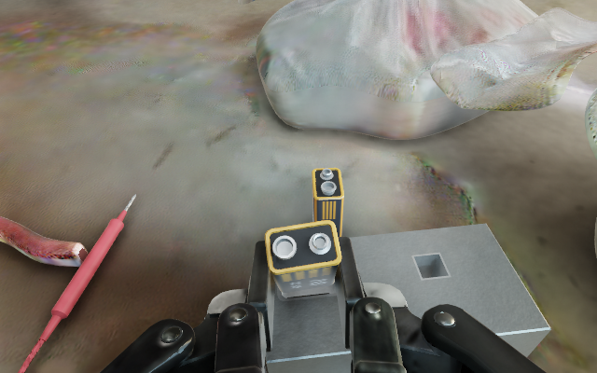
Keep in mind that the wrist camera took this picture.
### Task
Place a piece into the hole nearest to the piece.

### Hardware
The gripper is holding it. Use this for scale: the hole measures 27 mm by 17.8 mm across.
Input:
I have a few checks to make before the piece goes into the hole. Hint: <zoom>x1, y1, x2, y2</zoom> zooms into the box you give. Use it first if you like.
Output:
<zoom>200, 140, 430, 370</zoom>
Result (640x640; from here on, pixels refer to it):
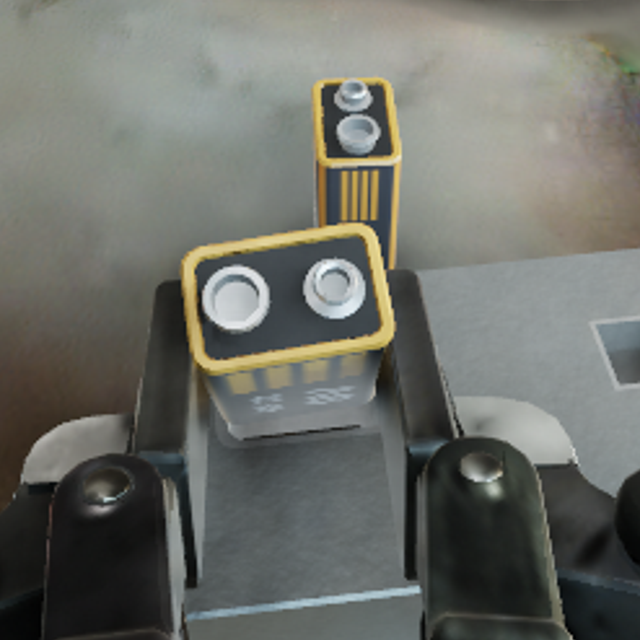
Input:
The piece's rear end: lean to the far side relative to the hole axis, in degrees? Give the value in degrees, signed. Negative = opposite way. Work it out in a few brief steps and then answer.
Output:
If it were straight, the piece would be seen about 34° from end-on
It's seen about 11° from end-on
Its rear end leans 34 - 11 = 23° to the near side, so its leading end points to the far side
=> -23
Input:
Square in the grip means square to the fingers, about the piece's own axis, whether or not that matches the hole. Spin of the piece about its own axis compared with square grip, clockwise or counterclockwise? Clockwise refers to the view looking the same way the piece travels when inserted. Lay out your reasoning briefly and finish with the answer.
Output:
Across its leading end, its midline runs from x=215, y=377 to x=369, y=352
Square in the fingers, that would run from x=214, y=368 to x=370, y=361
So it's rolled about 7° counterclockwise
=> Counterclockwise
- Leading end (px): x=292, y=364
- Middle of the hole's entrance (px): x=304, y=387
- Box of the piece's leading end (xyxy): [208, 303, 379, 428]
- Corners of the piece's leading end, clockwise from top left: x=208, y=327, x=360, y=303, x=379, y=402, x=222, y=428
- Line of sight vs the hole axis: 33°
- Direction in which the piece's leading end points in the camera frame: [0.04, 0.40, 0.92]
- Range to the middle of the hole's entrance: 18.6 cm
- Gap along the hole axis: 7.0 mm
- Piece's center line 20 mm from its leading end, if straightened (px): x=289, y=289
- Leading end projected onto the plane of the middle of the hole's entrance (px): x=293, y=388
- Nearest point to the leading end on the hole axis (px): x=303, y=363
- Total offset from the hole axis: 1.8 mm
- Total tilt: 23°
